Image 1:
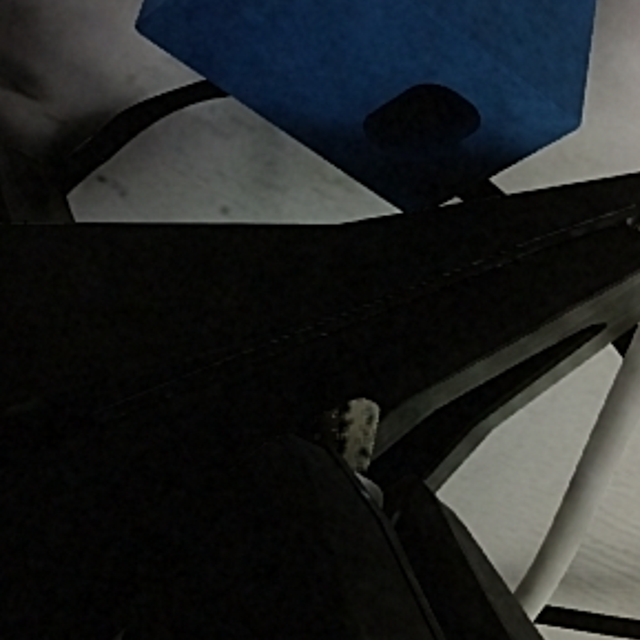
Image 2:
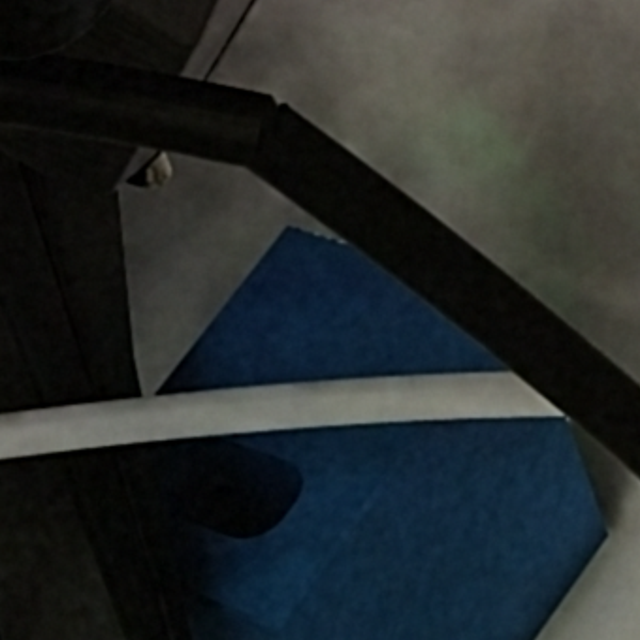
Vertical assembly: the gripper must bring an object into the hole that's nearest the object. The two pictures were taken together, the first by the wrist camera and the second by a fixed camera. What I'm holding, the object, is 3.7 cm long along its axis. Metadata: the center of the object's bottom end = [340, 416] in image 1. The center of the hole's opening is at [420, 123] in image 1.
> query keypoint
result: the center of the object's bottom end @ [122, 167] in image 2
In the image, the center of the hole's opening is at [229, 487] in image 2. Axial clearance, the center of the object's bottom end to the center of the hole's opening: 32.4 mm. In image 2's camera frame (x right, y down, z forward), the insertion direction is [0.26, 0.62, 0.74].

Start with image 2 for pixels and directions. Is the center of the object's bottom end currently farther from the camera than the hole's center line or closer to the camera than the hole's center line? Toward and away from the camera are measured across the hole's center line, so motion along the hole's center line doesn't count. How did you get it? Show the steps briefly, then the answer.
Image 2: leading end at [122, 167], hole at [229, 487]
Image 1: leading end at [340, 416], hole at [420, 123]
Let g be the gap along the axis, d the offset away from image 2's camera, and s the offset to the right in image 2
s ≈ 2.5 mm
In image 2 it looks 23.1 mm out along the axis: 0.69 g + 0.72 d = 23.1
In image 1 it looks -1.7 mm across the axis (right is positive): -0.95 d - 0.32 s = -1.7
Solving: g = 32.5 mm, d = 0.9 mm
Answer: farther

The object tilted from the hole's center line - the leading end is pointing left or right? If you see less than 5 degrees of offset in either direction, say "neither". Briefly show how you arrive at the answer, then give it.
Leading end at [122, 167]
10 mm back along its center line: [76, 63]
If it were straight, that would be at [76, 64]
The difference has a component of 0.7 px right
At about 14.95 px/mm, that's 0.7 / 14.95 = 0.0 mm
Its rear end leans asin(0.0 / 10) = 0° that way
Answer: neither

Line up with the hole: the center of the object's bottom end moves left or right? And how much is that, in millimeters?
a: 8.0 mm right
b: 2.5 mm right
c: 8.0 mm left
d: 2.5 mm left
d
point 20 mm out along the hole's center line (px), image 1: [384, 304]
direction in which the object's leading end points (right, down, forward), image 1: [0.17, -0.80, 0.57]
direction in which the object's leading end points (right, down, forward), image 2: [0.26, 0.62, 0.74]
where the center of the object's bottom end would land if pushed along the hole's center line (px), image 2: [256, 465]
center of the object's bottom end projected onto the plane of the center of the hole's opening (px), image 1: [405, 105]

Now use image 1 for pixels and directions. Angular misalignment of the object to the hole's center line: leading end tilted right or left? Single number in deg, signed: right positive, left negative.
1
